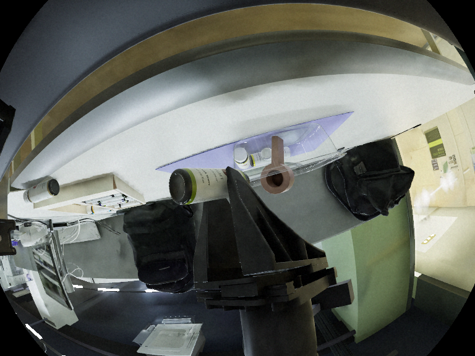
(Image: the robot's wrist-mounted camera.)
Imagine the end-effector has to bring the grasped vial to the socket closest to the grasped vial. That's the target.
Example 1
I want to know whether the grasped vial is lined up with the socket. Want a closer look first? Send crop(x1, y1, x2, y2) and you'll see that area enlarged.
crop(110, 70, 310, 270)
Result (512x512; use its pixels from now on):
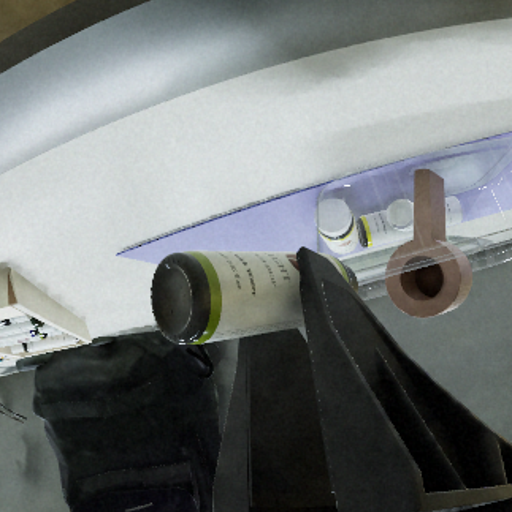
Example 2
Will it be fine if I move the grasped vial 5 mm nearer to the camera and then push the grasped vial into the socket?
Not yet. That move goes the wrong way. Swing the grasped vial's rear end 7° nearer to the camera, pivoting on its leading end. Shift the grasped vial 5 mm further from the camera. Then push it straight in.
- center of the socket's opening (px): (421, 278)
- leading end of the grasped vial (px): (339, 286)
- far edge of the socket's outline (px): (400, 280)
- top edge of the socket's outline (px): (419, 255)
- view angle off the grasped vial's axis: 36°
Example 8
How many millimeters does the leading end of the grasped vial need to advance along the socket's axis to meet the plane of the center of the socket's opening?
Unclear from this far: about 102 to 129 mm. A closer look would settle it.
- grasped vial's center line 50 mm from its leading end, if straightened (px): (249, 293)
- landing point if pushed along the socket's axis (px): (429, 278)
